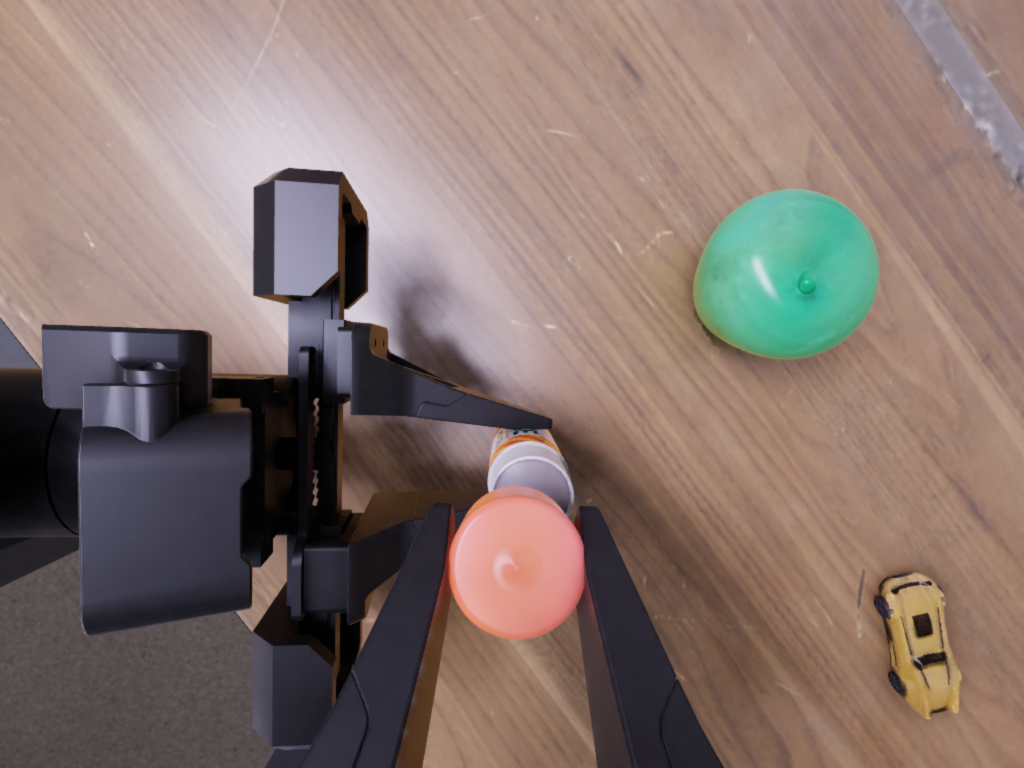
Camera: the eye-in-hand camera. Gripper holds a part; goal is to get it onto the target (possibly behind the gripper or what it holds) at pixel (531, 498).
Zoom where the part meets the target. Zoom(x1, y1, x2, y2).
zoom(350, 400, 620, 670)
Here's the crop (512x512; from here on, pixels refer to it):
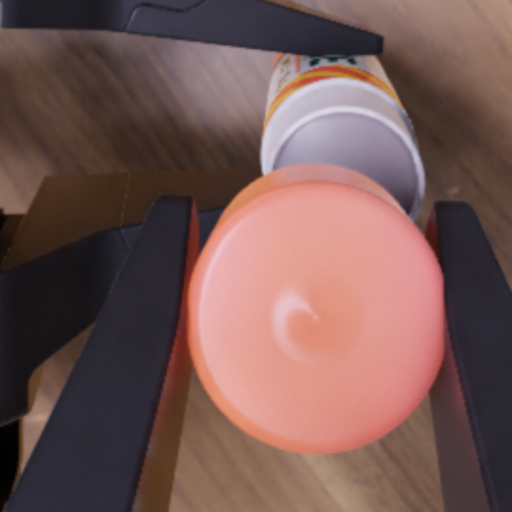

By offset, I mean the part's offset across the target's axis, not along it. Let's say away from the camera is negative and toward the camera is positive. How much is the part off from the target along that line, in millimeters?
-2.5 mm

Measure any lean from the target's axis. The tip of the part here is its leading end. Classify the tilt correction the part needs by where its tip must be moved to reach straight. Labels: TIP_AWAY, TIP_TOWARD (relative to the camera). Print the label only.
TIP_TOWARD

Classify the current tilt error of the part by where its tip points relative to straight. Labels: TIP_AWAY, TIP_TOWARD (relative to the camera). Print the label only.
TIP_AWAY

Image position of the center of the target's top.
(344, 185)

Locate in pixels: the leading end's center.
(314, 273)

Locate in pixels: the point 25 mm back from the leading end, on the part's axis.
(317, 318)

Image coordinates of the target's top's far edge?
(354, 264)

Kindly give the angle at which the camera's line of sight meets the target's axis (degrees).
17°

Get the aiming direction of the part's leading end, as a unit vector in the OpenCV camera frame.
[-0.01, 0.12, 0.99]

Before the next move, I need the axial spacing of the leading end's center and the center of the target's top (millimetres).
27.3 mm

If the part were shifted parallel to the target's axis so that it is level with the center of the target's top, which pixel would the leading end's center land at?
(310, 206)
